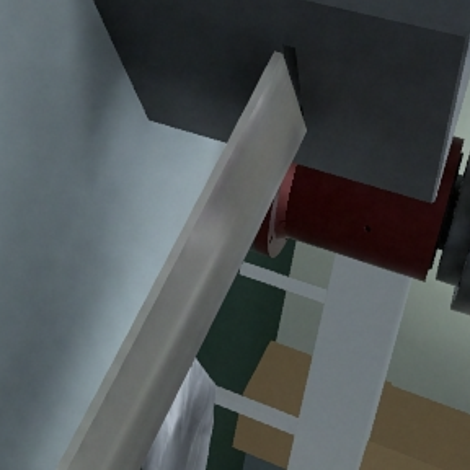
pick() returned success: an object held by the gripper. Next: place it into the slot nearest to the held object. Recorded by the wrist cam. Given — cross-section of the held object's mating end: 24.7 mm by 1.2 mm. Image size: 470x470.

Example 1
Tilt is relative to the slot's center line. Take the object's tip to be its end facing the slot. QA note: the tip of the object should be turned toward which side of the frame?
Left
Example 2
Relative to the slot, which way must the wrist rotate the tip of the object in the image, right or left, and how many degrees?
Left, 6 degrees
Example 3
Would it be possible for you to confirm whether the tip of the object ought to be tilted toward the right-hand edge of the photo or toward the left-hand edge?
It ought to be tilted toward the left-hand edge.
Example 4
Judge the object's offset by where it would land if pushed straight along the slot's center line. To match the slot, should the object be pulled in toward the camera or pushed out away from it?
Pushed out
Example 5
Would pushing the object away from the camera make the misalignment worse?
No
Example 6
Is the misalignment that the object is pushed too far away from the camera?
No
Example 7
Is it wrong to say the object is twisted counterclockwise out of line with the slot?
No
